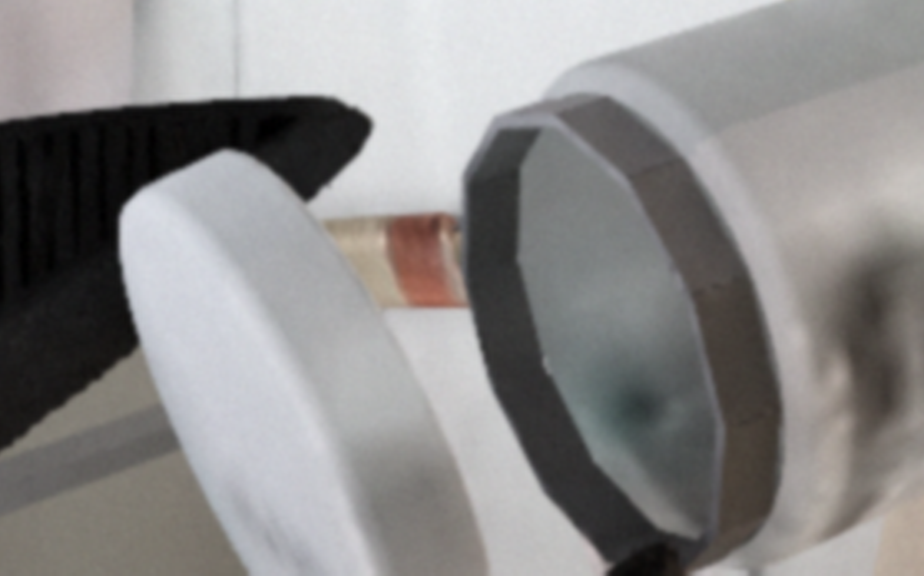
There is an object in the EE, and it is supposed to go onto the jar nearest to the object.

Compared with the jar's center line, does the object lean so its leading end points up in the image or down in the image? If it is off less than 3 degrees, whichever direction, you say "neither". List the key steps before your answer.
Leading end at [339, 408]
10 mm back along its center line: [255, 455]
If it were straight, that would be at [252, 441]
The difference has a component of 13.4 px down in the image
At about 9.91 px/mm, that's 13.4 / 9.91 = 1.4 mm
Its back end leans asin(1.4 / 10) = 8° that way, so its leading end points up in the image
So: up

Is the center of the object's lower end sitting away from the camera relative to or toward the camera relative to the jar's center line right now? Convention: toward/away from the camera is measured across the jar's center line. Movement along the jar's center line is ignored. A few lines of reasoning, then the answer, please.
Leading end at [339, 408], jar at [581, 344]
Gap along the axis ≈ 26.6 mm
Pushed straight on, it lands at [555, 327]
Its miss has a component of 18.7 px away from the camera
Scale that way ≈ 4.03 px/mm
Offset = 18.7 / 4.03 = 4.6 mm
So: away

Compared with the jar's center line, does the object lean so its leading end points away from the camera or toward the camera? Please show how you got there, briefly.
If it were straight, the object would be seen about 70° from end-on
It's seen about 75° from end-on
Its back end leans 75 - 70 = 5° away from the camera, so its leading end points toward the camera
So: toward

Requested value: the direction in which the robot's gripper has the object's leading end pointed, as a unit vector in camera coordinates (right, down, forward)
[0.82, -0.38, 0.44]

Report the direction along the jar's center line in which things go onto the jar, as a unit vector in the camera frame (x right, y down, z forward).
[0.84, -0.23, 0.50]
